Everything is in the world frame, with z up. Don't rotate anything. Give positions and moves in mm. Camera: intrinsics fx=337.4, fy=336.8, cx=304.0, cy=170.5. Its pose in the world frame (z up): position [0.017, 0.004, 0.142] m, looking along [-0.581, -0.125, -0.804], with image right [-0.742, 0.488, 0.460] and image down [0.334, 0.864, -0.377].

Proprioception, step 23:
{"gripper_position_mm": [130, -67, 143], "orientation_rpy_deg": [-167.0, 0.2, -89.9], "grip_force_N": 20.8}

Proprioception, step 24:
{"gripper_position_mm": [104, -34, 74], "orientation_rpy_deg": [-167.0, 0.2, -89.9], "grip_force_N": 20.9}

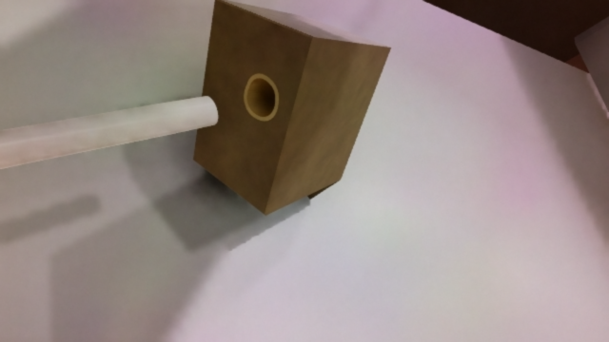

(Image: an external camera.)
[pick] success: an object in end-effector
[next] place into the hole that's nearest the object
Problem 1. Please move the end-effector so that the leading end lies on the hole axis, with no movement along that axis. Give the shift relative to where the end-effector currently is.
[-1, 0, 3]
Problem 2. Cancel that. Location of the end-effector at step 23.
[130, -67, 143]
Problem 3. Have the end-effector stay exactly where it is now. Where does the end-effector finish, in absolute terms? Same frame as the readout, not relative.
[104, -34, 74]
